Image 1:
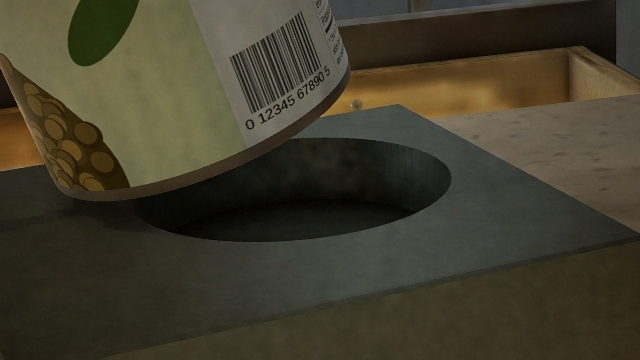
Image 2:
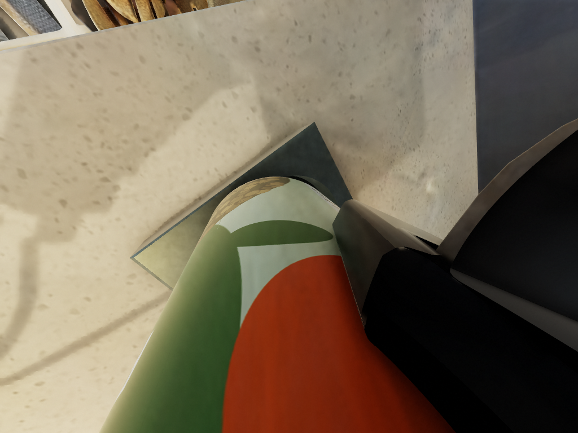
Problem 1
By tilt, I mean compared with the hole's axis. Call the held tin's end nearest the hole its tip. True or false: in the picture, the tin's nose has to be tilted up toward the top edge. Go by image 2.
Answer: False
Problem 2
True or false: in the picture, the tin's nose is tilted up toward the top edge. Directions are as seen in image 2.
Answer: True
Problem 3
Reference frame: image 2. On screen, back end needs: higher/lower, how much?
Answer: Higher, 9°
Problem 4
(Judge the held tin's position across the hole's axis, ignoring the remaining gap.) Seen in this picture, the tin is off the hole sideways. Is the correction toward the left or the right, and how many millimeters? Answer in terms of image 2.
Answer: Toward the right, 21 mm
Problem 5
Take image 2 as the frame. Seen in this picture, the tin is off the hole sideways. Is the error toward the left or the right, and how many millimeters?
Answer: Toward the left, 21 mm
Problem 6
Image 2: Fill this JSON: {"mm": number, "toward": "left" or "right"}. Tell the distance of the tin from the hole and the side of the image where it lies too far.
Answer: {"mm": 21, "toward": "left"}
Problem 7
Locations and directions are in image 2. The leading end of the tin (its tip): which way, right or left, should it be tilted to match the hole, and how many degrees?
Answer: Left, 13°
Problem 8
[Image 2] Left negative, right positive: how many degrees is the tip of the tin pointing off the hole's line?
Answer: 13°
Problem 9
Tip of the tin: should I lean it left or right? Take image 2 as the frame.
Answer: Left.
